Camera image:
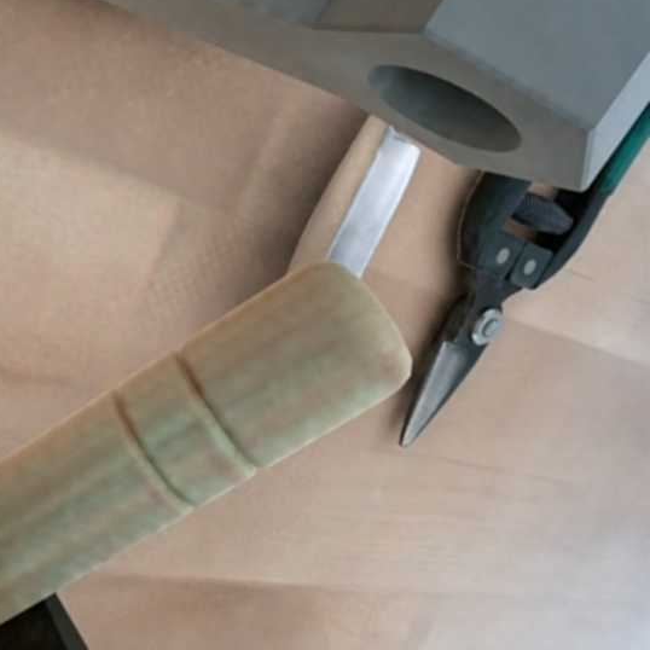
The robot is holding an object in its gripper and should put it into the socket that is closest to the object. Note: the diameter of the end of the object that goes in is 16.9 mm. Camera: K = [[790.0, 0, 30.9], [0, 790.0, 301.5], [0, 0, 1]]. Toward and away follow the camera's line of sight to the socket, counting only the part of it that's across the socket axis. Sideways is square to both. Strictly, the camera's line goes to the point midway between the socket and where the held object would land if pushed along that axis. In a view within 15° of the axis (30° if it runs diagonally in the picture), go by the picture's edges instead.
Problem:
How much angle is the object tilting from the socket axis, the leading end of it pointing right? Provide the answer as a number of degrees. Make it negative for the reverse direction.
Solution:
24
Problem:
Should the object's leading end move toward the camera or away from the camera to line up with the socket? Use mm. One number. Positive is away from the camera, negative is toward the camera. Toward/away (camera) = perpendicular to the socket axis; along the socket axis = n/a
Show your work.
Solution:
Leading end at (379, 308), socket at (441, 109)
Gap along the axis ≈ 23.2 mm
Pushed straight in, it lands at (506, 123)
Its miss has a component of 15.7 px toward the camera
Scale that way ≈ 3.1 px/mm
Offset = 15.7 / 3.1 = 5.1 mm
Final answer: 5.1
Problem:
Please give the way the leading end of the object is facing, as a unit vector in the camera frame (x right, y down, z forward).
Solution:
[0.80, -0.56, -0.23]
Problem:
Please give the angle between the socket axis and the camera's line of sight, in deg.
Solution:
72°
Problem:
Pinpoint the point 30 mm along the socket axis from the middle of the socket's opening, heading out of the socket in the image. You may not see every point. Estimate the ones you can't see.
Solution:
(292, 329)
